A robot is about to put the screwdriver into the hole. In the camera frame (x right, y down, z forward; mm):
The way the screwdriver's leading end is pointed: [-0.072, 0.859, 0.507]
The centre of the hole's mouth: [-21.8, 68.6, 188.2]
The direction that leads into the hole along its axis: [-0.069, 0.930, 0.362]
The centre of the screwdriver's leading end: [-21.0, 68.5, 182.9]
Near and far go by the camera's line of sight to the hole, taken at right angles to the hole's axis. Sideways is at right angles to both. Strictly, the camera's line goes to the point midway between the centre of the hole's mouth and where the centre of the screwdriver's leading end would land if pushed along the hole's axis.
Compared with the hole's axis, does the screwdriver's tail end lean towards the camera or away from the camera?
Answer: towards
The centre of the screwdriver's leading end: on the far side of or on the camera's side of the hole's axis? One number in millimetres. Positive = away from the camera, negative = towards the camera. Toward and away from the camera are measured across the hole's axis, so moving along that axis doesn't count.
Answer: -5
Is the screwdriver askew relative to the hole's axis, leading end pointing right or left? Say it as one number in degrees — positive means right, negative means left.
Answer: 1
